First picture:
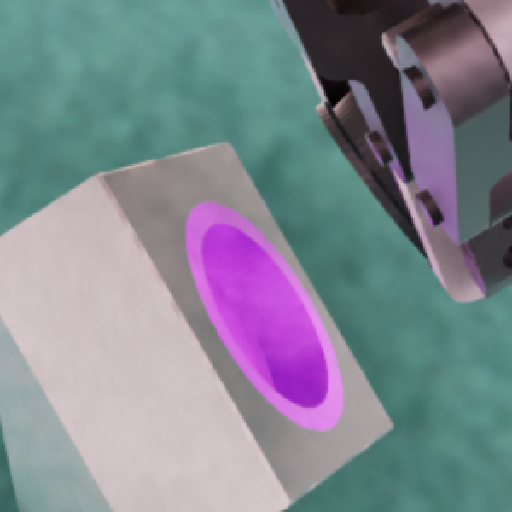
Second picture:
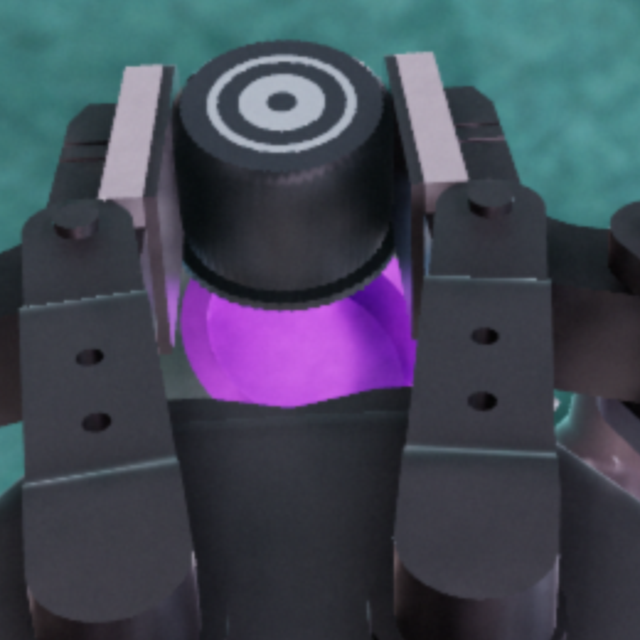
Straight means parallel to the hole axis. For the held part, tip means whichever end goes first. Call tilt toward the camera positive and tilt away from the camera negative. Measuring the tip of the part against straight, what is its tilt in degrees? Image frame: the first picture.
+13°
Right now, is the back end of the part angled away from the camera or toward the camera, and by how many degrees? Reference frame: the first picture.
Away from the camera, 13 degrees
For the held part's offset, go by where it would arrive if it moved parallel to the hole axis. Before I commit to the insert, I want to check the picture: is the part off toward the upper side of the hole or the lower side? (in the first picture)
It's off toward the upper side in the picture.
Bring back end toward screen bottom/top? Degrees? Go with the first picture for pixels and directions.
Toward screen bottom, 6°
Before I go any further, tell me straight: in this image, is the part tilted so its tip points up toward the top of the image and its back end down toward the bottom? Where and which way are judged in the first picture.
No
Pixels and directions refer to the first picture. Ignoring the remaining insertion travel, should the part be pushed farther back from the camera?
No.
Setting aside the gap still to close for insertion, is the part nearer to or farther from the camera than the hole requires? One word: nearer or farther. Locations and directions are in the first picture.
farther
